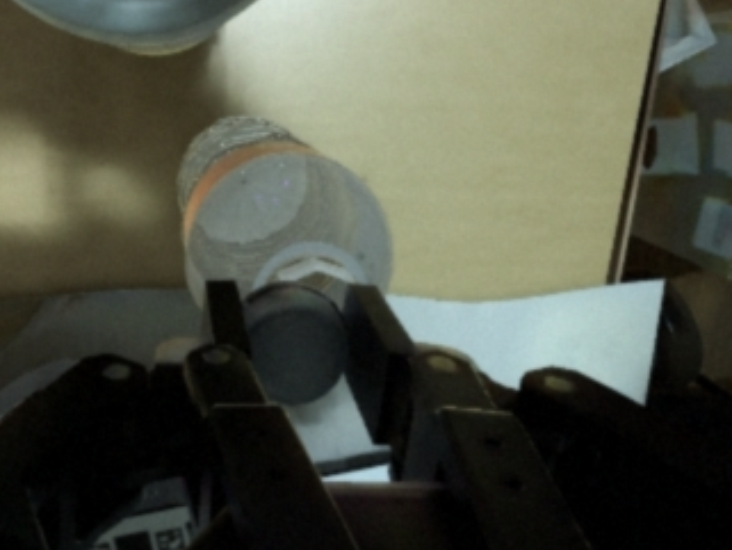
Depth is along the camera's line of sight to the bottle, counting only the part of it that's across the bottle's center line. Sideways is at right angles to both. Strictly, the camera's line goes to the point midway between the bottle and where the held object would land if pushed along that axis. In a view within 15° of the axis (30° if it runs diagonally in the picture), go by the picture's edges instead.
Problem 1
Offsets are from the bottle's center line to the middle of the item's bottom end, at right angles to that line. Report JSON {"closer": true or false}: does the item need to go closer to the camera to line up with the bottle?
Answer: {"closer": true}
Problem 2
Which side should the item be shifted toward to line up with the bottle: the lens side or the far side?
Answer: the lens side
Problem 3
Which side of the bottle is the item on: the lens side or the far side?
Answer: the far side
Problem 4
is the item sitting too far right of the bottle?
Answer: no
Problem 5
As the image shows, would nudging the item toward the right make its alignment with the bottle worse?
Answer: No
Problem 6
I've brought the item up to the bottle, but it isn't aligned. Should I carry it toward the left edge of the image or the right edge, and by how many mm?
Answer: The right edge, 10 mm
